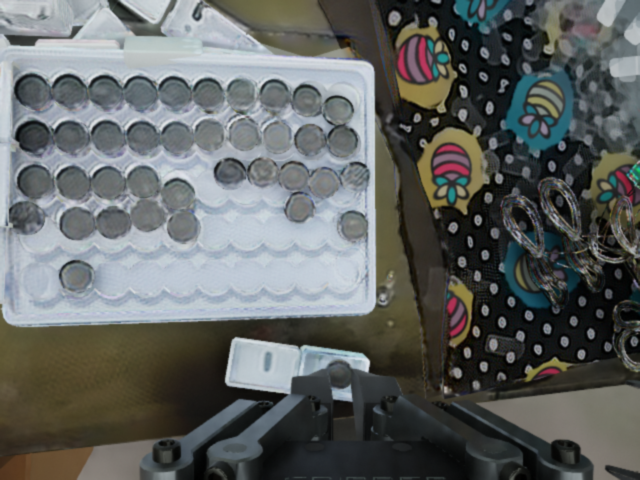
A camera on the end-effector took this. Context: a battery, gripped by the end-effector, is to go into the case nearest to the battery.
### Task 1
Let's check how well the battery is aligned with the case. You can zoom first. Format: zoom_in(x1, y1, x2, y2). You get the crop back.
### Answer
zoom_in(270, 270, 410, 410)
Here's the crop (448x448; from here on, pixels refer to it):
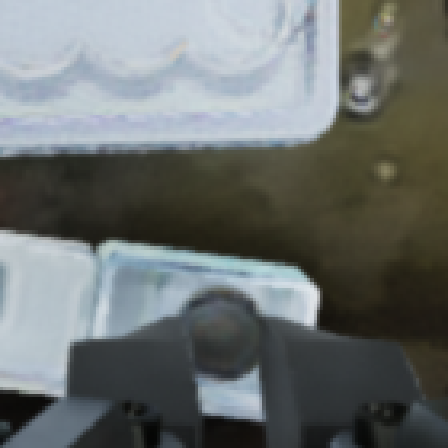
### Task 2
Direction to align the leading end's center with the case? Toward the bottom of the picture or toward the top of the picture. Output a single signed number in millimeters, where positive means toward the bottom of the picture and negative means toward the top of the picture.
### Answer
2.0
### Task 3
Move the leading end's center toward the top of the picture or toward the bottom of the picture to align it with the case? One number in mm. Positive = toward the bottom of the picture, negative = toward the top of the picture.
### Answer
2.0
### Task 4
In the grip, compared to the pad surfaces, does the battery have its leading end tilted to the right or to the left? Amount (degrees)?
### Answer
Unclear from this view: probably between 6 degrees left and 23 degrees right. A closer look or another angle would help.
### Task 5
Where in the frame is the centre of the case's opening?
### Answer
(202, 339)
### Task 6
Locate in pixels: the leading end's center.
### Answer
(219, 329)
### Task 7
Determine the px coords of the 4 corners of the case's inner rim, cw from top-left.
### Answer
(115, 263), (310, 291), (289, 414), (93, 389)
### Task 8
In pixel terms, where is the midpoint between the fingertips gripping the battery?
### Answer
(218, 337)
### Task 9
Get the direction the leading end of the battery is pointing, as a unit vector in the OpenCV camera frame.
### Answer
[-0.02, -0.09, 1.00]
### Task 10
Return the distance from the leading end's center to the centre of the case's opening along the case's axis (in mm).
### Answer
2.9 mm
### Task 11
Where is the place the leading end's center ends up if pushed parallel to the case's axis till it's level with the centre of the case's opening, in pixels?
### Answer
(215, 323)
